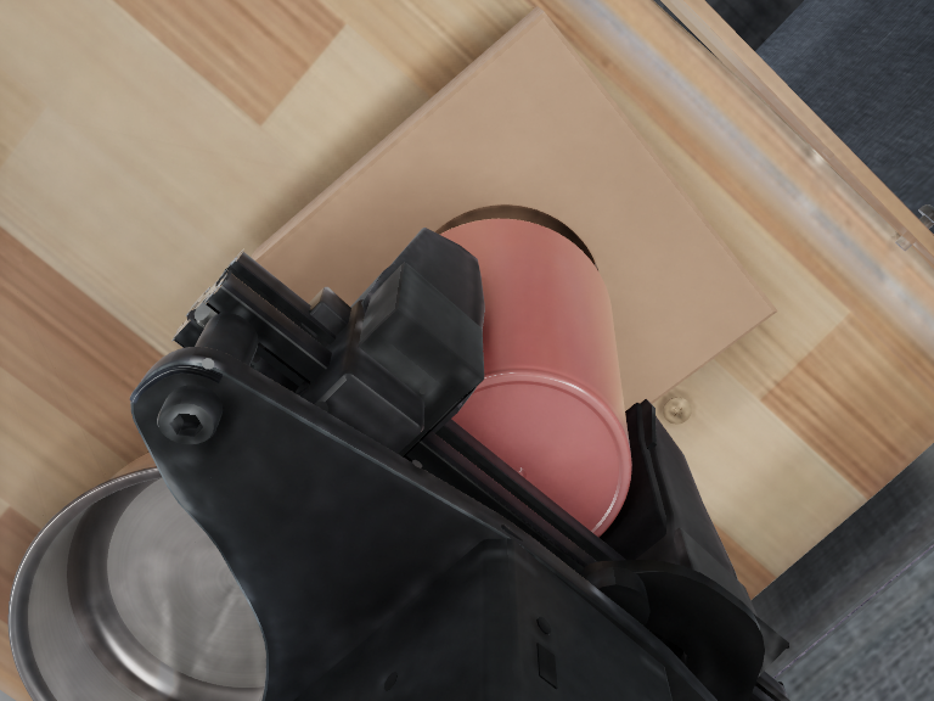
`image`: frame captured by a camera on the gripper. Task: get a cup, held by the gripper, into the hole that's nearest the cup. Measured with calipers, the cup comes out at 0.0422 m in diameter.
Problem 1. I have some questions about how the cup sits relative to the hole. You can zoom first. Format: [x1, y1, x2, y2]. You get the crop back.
[190, 0, 740, 550]
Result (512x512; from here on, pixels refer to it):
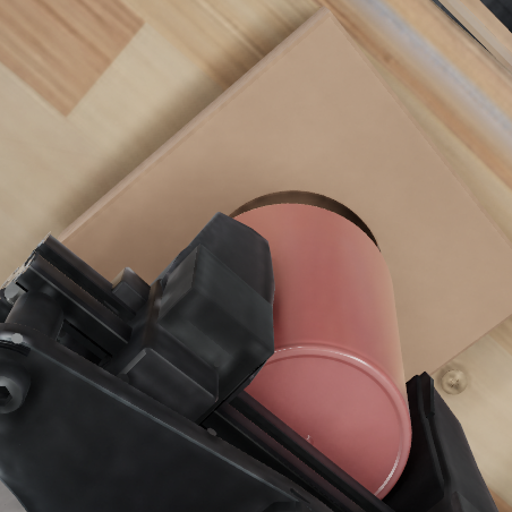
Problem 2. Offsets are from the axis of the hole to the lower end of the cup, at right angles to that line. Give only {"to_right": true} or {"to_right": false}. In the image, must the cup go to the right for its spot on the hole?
{"to_right": true}
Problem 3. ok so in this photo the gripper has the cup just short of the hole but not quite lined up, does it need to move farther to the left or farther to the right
farther to the right
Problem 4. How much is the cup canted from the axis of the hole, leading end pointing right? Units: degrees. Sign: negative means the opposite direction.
-2
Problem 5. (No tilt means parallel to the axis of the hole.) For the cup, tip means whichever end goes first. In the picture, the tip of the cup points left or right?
left
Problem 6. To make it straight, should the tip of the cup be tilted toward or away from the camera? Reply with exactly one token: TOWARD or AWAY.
AWAY
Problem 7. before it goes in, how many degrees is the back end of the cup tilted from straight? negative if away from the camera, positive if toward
-5°
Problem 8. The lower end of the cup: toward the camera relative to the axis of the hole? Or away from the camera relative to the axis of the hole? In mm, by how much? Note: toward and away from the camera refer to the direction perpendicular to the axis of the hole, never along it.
toward, 6 mm
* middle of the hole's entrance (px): [292, 281]
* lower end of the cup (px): [287, 305]
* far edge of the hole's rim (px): [298, 367]
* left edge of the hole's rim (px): [200, 287]
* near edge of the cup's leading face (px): [280, 203]
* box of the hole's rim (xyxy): [200, 191, 384, 366]
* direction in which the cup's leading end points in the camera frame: [-0.03, -0.41, 0.91]
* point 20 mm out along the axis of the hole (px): [294, 309]
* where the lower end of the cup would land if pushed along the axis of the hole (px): [284, 256]
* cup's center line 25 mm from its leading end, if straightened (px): [289, 350]
